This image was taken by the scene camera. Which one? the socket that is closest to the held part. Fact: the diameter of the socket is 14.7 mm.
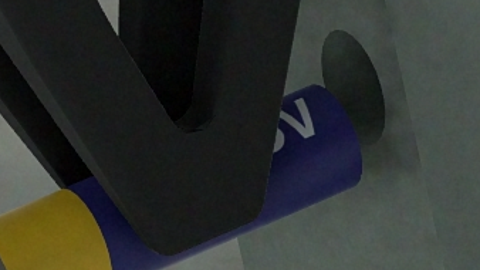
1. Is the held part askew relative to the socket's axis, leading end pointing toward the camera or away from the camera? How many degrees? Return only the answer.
Toward, 1°

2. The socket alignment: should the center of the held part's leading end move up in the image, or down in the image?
Up

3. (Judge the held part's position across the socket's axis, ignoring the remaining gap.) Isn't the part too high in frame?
No

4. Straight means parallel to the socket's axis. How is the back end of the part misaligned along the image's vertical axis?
Tilted down

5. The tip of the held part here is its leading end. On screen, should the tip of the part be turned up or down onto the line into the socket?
down

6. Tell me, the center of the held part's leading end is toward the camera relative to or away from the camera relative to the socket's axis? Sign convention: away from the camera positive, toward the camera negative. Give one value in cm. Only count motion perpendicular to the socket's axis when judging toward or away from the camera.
+0.1

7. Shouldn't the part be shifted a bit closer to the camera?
Yes
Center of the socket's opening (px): (352, 87)
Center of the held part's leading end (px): (333, 135)
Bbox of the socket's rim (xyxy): [321, 29, 385, 145]
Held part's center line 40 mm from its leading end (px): (51, 255)
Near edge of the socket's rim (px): (378, 78)
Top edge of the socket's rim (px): (333, 30)
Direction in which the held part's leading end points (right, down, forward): [0.84, -0.33, 0.42]
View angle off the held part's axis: 65°

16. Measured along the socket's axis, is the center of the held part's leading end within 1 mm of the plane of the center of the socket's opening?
No
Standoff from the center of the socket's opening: 0.4 cm
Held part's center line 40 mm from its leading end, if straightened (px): (45, 233)
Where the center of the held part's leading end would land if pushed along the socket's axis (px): (361, 125)
